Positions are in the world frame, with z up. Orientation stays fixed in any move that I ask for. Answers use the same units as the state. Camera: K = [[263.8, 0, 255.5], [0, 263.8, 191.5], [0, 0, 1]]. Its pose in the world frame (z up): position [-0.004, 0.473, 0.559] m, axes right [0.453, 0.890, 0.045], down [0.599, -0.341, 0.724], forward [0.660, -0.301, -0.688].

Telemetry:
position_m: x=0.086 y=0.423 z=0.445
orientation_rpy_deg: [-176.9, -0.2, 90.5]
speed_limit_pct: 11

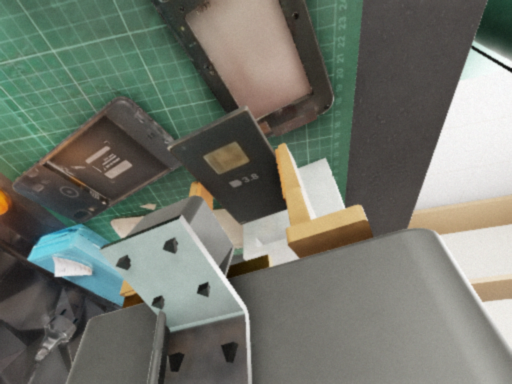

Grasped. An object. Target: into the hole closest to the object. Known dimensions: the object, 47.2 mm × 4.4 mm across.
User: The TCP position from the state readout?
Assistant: x=0.086 y=0.423 z=0.445
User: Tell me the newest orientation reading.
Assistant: [-176.9, -0.2, 90.5]
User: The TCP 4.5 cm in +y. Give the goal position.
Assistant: x=0.086 y=0.468 z=0.445
